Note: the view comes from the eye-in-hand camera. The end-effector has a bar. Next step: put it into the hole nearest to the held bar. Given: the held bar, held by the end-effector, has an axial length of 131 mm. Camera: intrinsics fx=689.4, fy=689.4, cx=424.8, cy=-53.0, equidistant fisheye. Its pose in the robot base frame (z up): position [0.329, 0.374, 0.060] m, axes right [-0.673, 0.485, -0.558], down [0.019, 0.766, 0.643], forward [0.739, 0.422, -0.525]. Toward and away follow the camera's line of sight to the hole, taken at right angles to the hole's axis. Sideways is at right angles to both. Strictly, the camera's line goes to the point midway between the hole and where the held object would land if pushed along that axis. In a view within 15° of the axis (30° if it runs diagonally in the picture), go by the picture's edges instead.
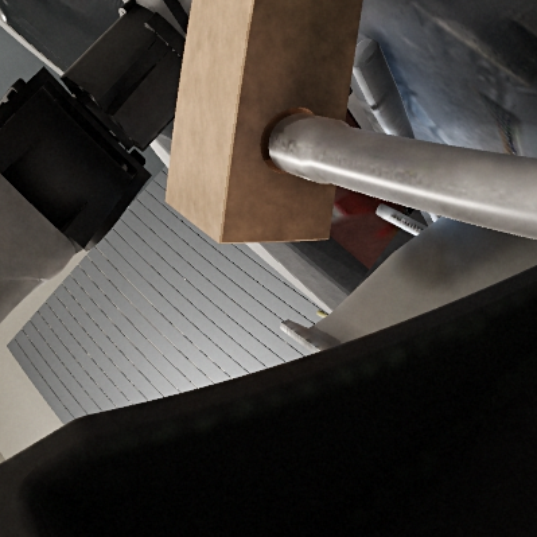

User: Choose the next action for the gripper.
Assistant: Swing the bar's rear end 4 degrees down in the image and 3 degrees away from the camera, pivoting on its leading end. Then guide it straight in.

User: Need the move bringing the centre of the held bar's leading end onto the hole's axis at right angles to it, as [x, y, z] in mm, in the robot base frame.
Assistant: [0.0, 0.0, -0.1]

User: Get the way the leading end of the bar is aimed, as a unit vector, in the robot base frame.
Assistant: [1.00, 0.07, 0.04]

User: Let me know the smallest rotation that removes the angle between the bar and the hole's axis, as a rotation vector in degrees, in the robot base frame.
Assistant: [0, 2, -4]

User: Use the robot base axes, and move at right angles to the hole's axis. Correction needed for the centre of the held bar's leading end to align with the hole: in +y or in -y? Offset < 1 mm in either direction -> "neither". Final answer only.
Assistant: neither
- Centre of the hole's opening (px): (291, 139)
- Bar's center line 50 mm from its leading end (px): (453, 178)
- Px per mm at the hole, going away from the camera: 3.7
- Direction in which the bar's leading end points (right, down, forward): [-0.66, 0.10, 0.74]
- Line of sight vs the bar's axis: 32 degrees
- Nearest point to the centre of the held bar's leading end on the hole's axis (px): (296, 141)
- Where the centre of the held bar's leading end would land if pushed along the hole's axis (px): (291, 140)
